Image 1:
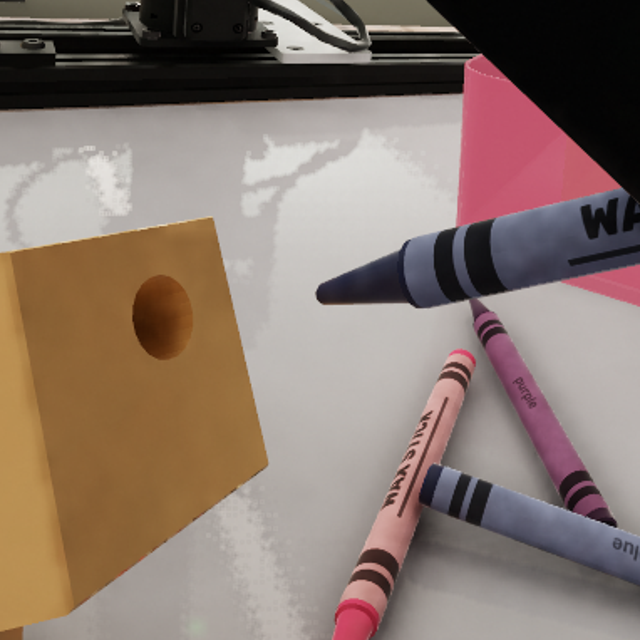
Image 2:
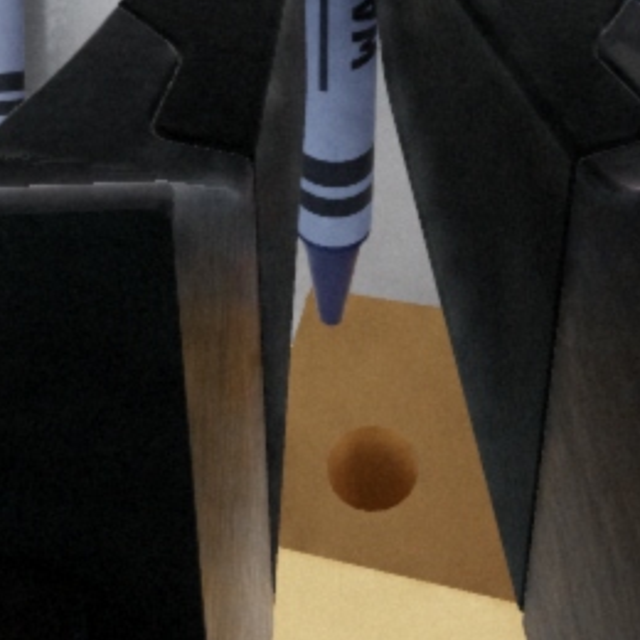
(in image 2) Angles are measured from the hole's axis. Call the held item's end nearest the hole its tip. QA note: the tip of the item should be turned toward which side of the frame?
Right
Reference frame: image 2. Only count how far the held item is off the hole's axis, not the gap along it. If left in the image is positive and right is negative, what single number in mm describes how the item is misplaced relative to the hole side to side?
+1.9 mm
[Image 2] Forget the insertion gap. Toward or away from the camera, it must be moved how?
Toward the camera
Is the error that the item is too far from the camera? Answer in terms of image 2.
Yes
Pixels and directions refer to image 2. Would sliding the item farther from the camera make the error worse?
Yes
